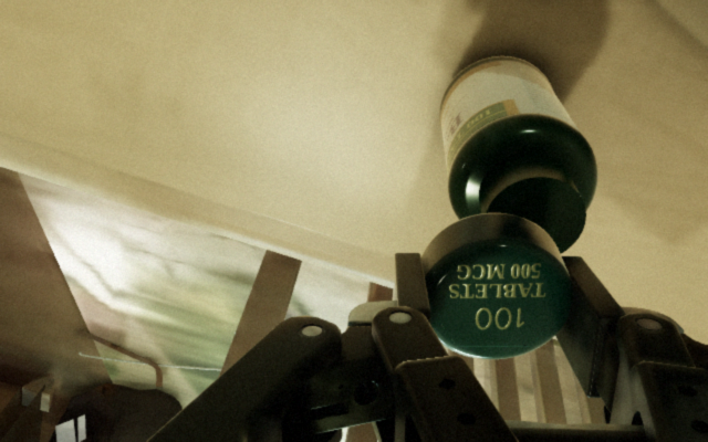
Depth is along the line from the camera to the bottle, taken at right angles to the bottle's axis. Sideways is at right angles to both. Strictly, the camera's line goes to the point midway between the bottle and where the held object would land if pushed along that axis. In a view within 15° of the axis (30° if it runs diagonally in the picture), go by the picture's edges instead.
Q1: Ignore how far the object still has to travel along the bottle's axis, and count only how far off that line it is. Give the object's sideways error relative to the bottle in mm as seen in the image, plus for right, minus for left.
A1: -17 mm
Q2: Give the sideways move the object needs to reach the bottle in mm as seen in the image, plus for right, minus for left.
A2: +17 mm
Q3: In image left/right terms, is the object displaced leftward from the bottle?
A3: Yes
